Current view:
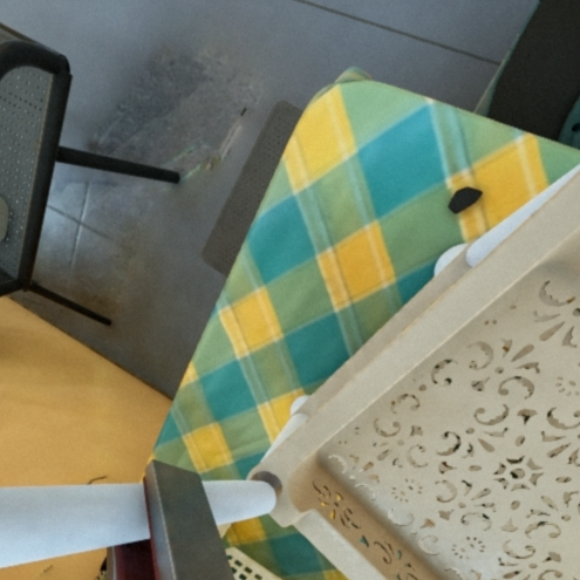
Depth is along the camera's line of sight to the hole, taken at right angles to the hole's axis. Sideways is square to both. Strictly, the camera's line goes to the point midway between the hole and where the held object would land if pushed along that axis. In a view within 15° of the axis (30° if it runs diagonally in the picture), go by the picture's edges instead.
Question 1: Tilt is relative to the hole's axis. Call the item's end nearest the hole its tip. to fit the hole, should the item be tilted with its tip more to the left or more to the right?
left
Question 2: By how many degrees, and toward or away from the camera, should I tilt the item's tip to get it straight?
8.5 degrees, toward the camera.
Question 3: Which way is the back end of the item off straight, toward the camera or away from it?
Toward the camera, by 8.5°.
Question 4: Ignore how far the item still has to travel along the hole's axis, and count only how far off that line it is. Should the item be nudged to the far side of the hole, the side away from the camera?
No
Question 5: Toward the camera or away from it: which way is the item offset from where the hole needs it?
Away
